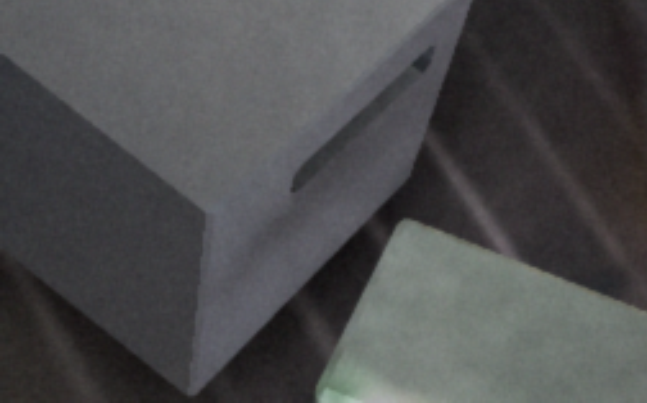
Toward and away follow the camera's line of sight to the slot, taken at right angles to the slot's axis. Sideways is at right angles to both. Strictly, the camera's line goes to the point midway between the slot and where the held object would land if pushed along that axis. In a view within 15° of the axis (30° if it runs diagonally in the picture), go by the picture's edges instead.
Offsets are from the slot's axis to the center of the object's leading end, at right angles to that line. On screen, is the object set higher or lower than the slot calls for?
lower

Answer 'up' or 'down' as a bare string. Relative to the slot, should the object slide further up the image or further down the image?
up

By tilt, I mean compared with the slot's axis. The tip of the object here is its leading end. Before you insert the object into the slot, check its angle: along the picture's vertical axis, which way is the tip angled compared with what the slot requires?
Down
